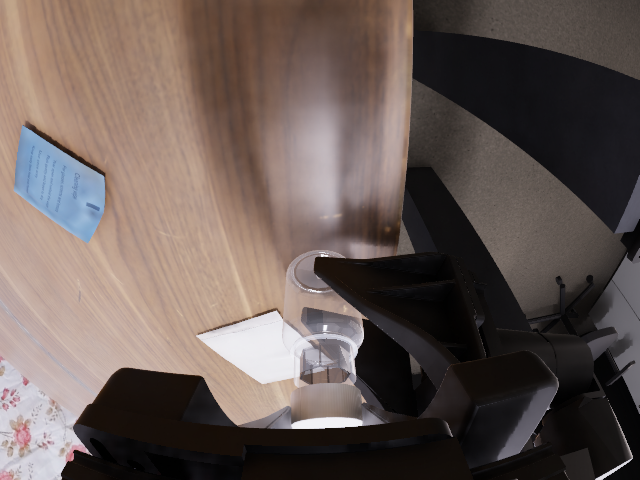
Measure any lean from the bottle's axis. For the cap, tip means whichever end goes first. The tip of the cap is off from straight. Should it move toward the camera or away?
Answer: away
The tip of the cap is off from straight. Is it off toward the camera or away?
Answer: toward
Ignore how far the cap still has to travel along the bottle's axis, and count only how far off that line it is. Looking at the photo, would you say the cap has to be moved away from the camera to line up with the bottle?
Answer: No
